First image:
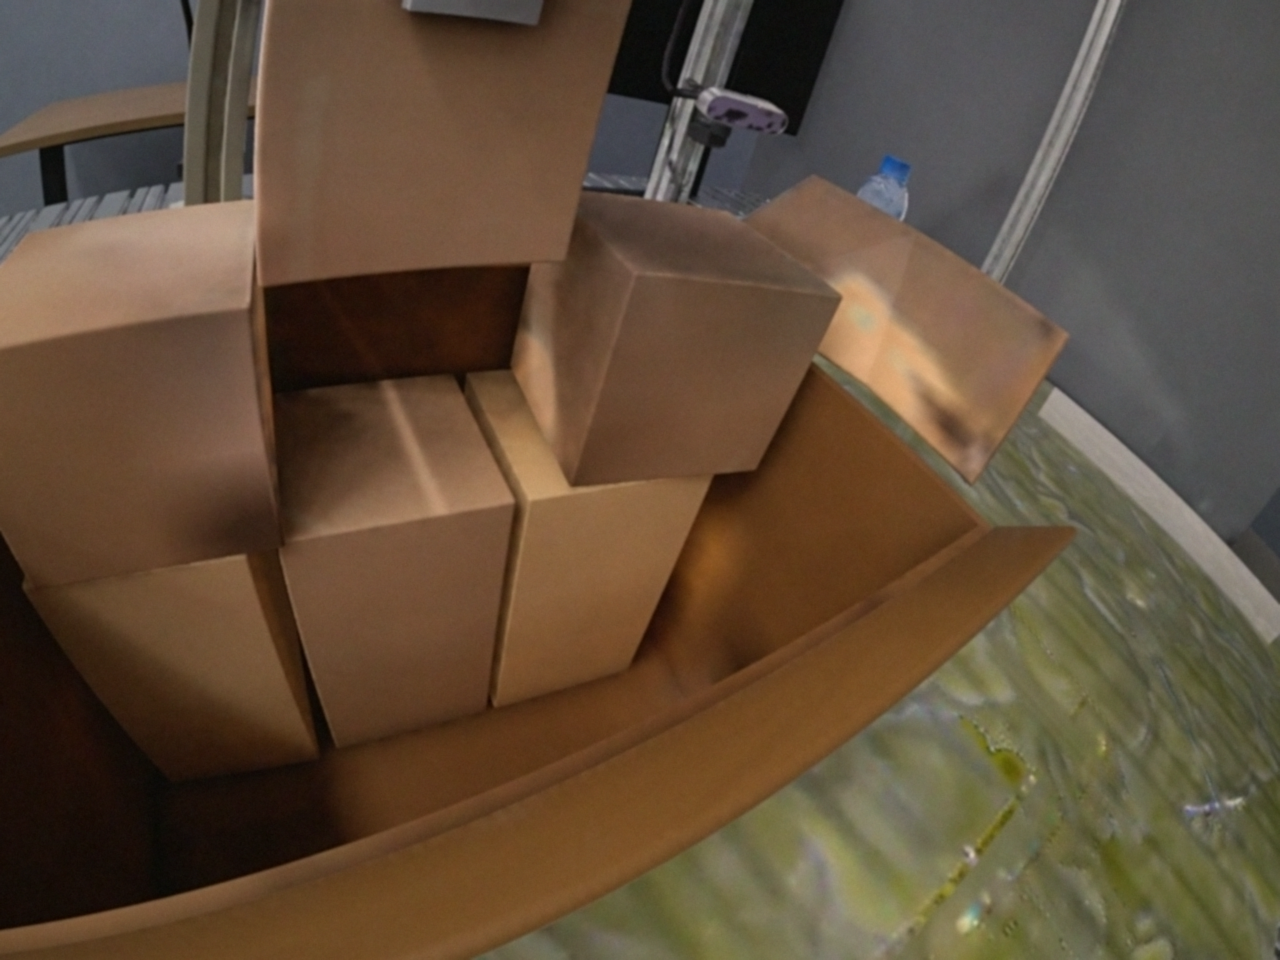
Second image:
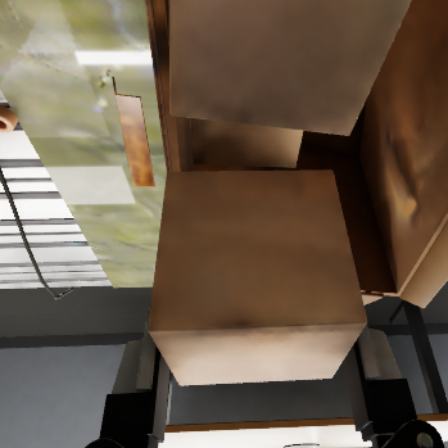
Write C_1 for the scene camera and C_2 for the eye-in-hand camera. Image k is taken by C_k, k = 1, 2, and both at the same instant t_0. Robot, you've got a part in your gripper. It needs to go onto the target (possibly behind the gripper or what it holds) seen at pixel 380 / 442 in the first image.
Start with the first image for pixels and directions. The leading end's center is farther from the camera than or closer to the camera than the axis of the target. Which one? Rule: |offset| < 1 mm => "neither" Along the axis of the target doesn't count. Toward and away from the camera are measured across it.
neither
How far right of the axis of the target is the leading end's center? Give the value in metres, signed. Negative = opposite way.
-0.0002
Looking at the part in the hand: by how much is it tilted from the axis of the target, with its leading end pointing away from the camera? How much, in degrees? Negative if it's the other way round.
1
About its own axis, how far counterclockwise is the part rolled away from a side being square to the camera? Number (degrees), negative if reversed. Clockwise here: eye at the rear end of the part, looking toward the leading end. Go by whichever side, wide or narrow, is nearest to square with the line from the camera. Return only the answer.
13
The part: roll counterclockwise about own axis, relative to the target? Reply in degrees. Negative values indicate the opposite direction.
3
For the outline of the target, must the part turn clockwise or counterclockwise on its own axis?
clockwise
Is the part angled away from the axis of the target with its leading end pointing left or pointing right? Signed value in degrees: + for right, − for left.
1
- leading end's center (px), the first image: (388, 215)
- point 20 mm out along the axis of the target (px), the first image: (380, 374)
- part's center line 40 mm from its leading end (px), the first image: (412, 17)
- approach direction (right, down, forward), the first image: [-0.25, 0.74, 0.62]
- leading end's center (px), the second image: (250, 218)
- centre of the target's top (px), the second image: (248, 124)
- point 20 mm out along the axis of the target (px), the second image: (248, 152)
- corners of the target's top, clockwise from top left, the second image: (185, 68), (316, 76), (296, 167), (192, 163)
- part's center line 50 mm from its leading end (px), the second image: (256, 339)
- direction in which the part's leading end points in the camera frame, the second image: [-0.06, -0.82, 0.57]
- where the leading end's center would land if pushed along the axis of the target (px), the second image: (248, 124)
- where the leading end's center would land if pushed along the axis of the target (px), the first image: (379, 442)
